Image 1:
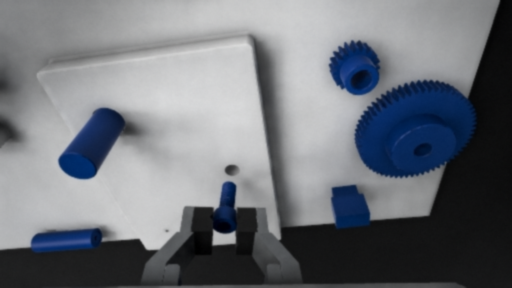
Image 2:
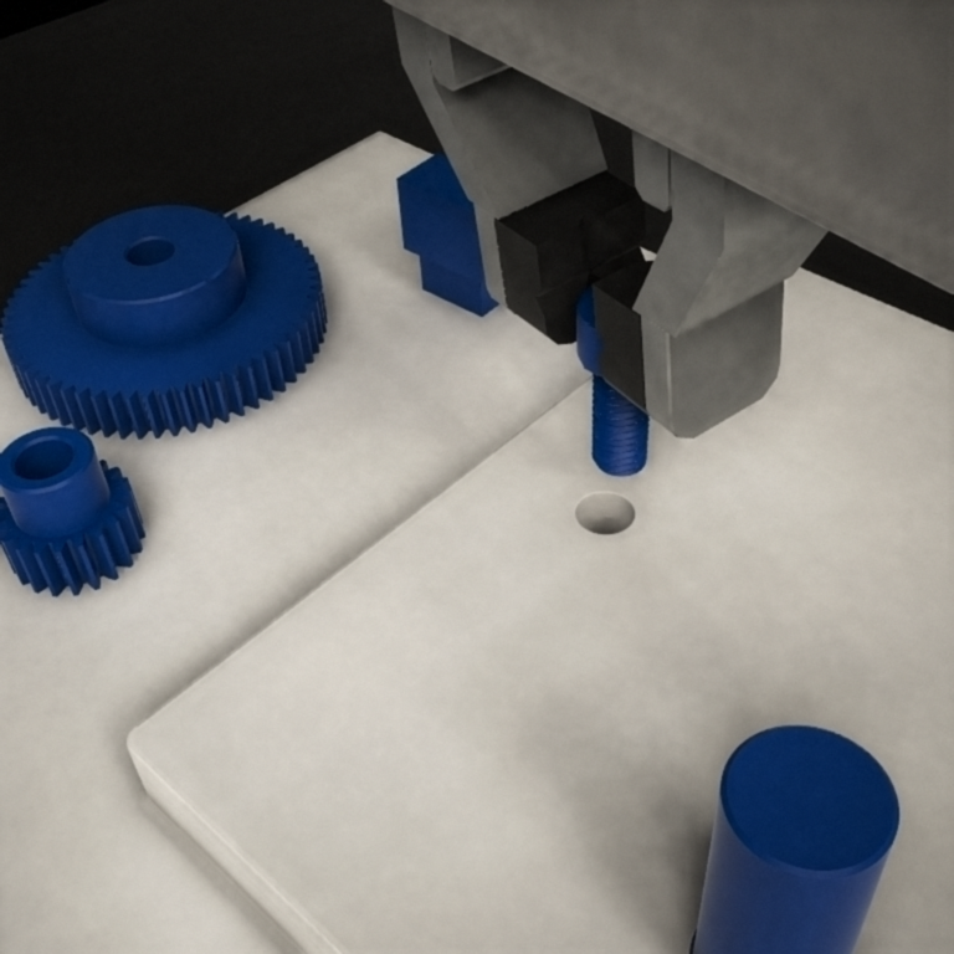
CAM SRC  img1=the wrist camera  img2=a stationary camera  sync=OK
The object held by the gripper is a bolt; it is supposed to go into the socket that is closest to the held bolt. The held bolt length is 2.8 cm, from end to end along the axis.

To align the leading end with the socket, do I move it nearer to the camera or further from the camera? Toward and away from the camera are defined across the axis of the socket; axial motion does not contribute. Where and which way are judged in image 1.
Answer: nearer
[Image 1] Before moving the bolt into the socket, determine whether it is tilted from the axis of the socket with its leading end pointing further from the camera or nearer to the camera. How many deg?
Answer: further, 1 deg
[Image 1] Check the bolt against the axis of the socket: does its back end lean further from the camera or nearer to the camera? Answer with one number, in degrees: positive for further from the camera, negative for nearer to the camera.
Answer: -1
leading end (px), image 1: (229,186)
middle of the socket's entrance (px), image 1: (232,170)
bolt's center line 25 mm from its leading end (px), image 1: (225,221)
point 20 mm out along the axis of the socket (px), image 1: (229,195)
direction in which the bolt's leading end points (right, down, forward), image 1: [0.02, -0.60, 0.80]
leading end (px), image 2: (619,457)
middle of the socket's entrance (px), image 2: (605,512)
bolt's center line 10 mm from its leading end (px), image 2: (621,407)
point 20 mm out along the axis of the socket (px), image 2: (608,414)
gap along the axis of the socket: 11.3 mm
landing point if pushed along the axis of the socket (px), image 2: (616,511)
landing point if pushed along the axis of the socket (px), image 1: (230,172)
